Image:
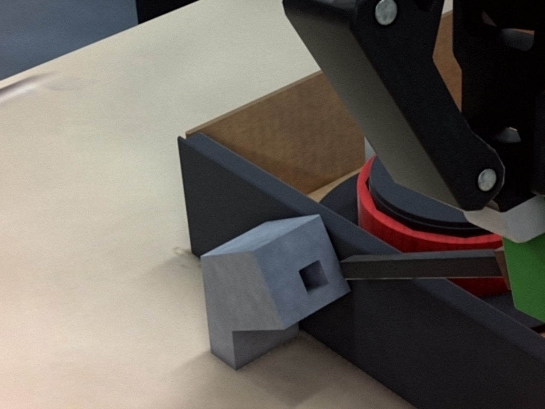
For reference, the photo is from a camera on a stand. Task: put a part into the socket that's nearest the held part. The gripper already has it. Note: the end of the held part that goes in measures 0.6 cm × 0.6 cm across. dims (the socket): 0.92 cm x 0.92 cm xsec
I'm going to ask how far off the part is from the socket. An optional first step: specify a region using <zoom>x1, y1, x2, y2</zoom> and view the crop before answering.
<zoom>260, 200, 400, 340</zoom>
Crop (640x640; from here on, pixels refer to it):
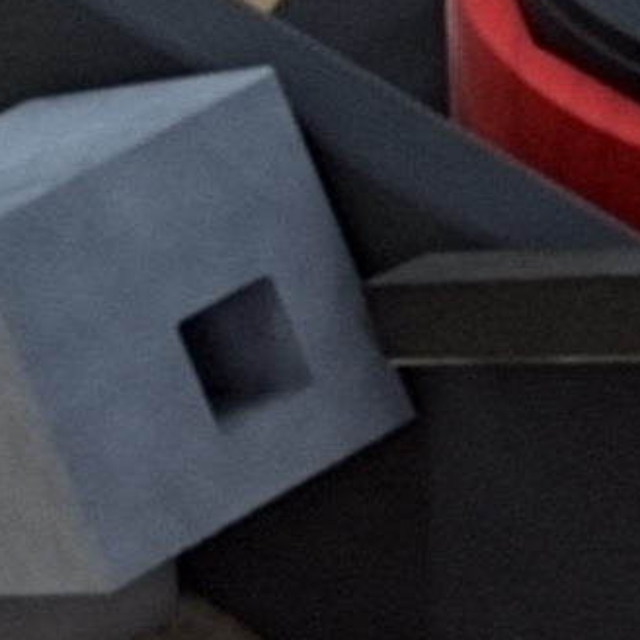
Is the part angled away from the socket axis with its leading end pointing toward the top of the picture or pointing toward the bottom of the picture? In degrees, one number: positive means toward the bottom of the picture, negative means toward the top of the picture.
-1
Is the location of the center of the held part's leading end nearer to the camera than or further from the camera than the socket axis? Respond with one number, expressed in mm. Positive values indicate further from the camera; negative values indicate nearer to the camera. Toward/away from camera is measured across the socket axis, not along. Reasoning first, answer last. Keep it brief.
Leading end at [372, 309], socket at [246, 355]
Gap along the axis ≈ 15.3 mm
Pushed straight in, it lands at [254, 319]
Its miss has a component of 11.7 px further from the camera
Scale that way ≈ 11.56 px/mm
Offset = 11.7 / 11.56 = 1.0 mm
Answer: +1.0
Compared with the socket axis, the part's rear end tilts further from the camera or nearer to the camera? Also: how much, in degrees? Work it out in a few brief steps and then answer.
Leading end at [372, 309]
30 mm back along its center line: [565, 303]
If it were straight, that would be at [621, 288]
The difference has a component of 54.3 px nearer to the camera
At about 12.15 px/mm, that's 54.3 / 12.15 = 4.5 mm
Its rear end leans asin(4.5 / 30) = 9° that way, so its leading end points further from the camera
Answer: nearer, 9 degrees
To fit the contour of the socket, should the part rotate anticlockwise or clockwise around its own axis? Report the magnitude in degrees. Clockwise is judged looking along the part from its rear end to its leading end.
anticlockwise, 2 degrees
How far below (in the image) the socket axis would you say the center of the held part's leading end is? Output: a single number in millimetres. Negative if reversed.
-2.5
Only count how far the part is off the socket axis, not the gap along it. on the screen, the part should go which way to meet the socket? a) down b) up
a
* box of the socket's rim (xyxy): [173, 271, 317, 439]
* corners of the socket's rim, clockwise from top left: [173, 324], [269, 271], [317, 385], [222, 439]
